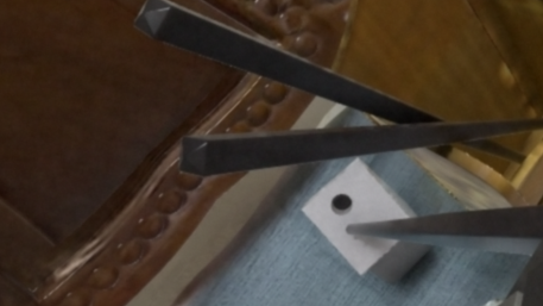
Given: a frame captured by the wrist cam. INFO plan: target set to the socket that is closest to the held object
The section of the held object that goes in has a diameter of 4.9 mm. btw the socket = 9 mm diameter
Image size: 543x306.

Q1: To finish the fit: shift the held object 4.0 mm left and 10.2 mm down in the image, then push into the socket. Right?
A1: Not yet. That move goes the wrong way. Swing the held object's tail end 10 deg left and 7 deg down in the image, pivoting on its leading end. Shift the held object 4.0 mm left and 10.2 mm up in the image. Then push it straight in.

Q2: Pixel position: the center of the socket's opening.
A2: (341, 204)

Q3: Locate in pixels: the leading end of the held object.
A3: (350, 229)

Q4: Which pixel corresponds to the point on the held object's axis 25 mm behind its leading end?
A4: (361, 229)

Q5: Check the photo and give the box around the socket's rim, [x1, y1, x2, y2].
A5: [330, 194, 352, 215]

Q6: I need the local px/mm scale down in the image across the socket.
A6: 2.3

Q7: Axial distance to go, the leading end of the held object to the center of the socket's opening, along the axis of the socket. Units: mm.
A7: Unclear when looking along the axis: about 0 to 22 mm. A look from the side would help.

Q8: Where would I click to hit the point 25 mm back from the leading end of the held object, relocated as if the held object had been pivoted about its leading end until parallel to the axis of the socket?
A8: (350, 237)

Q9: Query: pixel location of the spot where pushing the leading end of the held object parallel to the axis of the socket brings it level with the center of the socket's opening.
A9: (350, 228)

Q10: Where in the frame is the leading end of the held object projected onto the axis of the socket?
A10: (341, 205)
